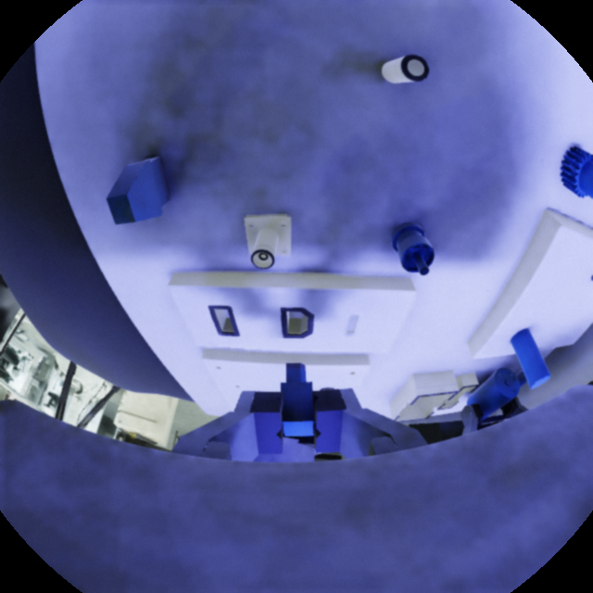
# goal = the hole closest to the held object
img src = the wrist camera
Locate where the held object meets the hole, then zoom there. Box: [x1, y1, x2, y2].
[240, 300, 410, 470]
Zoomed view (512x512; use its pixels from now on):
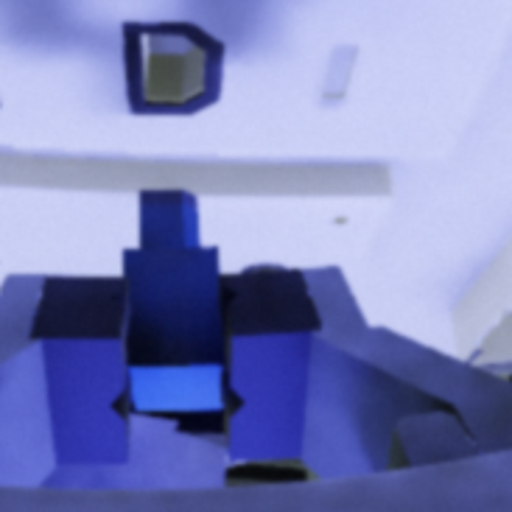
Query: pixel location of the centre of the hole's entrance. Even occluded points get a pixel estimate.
(173, 72)
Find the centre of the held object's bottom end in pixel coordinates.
(170, 218)
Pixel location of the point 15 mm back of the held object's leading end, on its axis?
(173, 310)
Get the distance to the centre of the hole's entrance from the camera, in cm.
12.4 cm
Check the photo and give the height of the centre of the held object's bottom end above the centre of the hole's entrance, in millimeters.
24.2
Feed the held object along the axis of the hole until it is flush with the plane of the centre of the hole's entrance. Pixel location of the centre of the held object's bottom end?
(176, 89)
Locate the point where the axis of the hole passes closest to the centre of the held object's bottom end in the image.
(166, 203)
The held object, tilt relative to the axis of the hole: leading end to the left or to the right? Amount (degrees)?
4° left
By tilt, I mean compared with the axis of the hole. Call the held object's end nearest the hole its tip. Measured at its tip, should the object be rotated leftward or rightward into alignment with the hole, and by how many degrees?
Rightward, 4°
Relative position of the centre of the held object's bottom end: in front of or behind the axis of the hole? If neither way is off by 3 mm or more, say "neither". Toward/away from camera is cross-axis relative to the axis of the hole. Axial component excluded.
behind
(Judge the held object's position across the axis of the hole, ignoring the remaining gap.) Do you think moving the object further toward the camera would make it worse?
No
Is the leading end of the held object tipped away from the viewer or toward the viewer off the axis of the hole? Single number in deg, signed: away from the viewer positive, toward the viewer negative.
2
